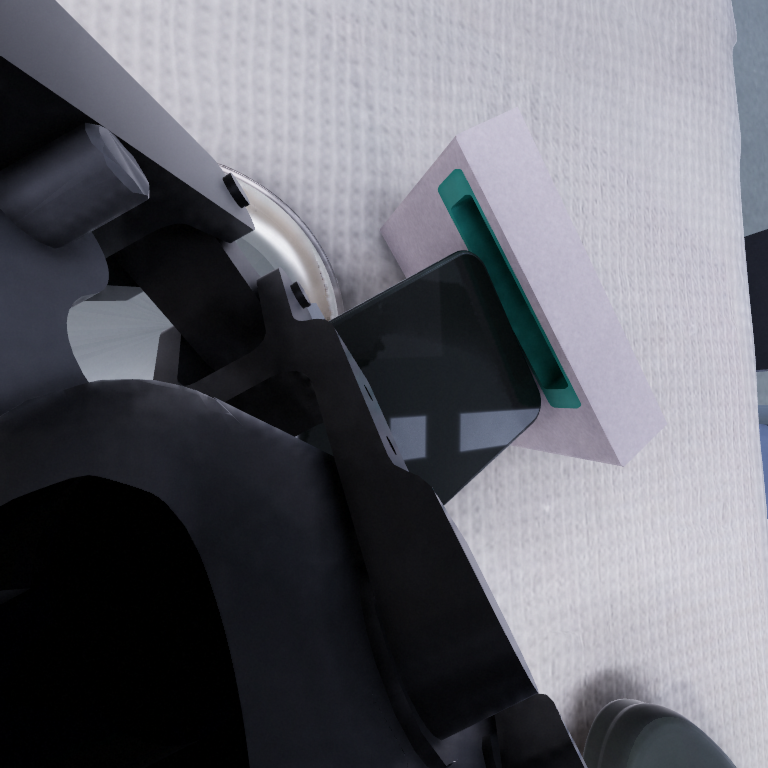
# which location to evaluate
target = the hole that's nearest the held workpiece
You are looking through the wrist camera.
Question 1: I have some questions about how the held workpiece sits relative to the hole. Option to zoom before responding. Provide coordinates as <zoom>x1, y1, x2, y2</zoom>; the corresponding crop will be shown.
<zoom>250, 90, 630, 470</zoom>
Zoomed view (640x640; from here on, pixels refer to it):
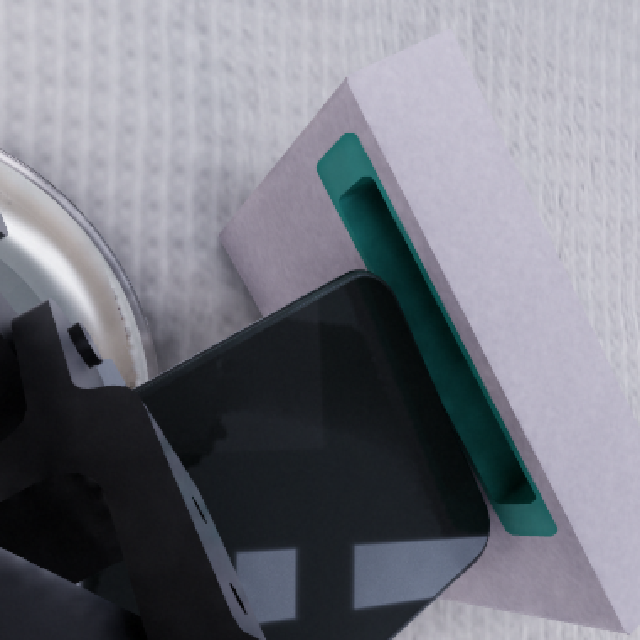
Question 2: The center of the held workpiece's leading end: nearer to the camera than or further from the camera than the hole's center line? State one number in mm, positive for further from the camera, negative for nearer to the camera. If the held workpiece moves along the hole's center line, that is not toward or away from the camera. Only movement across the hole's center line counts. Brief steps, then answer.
Leading end at [435, 406], hole at [437, 352]
Gap along the axis ≈ 1.3 mm
Pushed straight in, it lands at [439, 403]
Its miss has a component of 29.0 px further from the camera
Scale that way ≈ 2.81 px/mm
Offset = 29.0 / 2.81 = 10.3 mm
Answer: +10.3
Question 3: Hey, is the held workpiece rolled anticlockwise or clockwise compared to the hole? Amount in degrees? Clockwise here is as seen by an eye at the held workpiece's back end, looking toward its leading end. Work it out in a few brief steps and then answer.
Across its leading end, its midline runs from [380, 280] to [485, 521]
Matched to the hole, that would run from [373, 284] to [493, 520]
So it's rolled about 5° clockwise
Answer: Clockwise, 5 deg
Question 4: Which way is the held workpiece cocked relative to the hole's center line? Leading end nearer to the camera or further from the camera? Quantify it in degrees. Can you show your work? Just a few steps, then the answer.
Leading end at [435, 406]
50 mm back along its center line: [285, 515]
If it were straight, that would be at [276, 519]
The difference has a component of 8.5 px nearer to the camera
At about 1.64 px/mm, that's 8.5 / 1.64 = 5.2 mm
Its back end leans asin(5.2 / 50) = 6° that way, so its leading end points further from the camera
Answer: Further, 6 deg
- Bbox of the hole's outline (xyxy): [336, 170, 539, 504]
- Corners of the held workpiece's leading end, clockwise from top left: [370, 285], [391, 275], [497, 521], [473, 520]
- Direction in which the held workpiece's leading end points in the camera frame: [0.76, -0.51, 0.40]
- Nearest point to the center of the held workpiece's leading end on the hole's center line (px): [434, 354]
